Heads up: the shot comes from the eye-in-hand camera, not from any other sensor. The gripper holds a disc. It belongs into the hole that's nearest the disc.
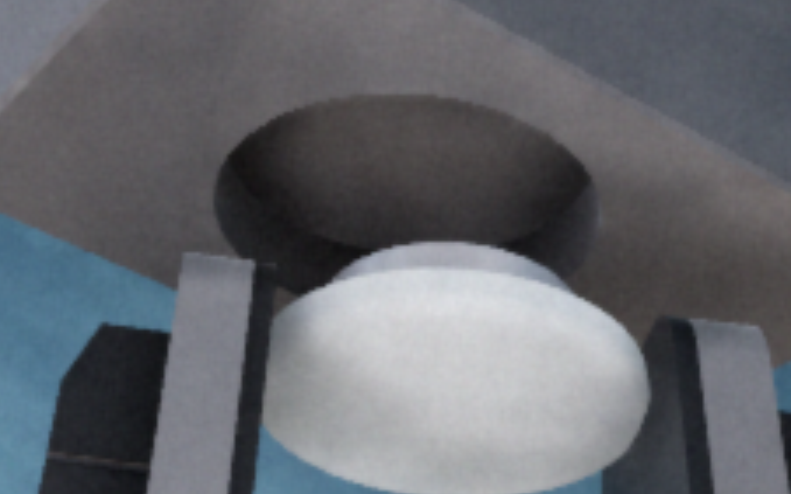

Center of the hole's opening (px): x=405, y=215
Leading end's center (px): x=449, y=312
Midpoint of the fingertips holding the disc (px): x=446, y=432
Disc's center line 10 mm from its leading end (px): x=446, y=432
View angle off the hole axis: 55°
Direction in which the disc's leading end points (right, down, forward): [0.09, -0.77, 0.63]
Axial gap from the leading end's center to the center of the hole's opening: 1.0 cm
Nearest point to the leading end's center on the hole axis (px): x=399, y=319
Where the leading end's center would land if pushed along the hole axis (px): x=453, y=208
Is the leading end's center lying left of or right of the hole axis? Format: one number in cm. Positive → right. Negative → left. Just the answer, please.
+0.4
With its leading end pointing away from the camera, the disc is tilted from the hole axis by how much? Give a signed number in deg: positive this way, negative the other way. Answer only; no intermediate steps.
-1
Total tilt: 1°
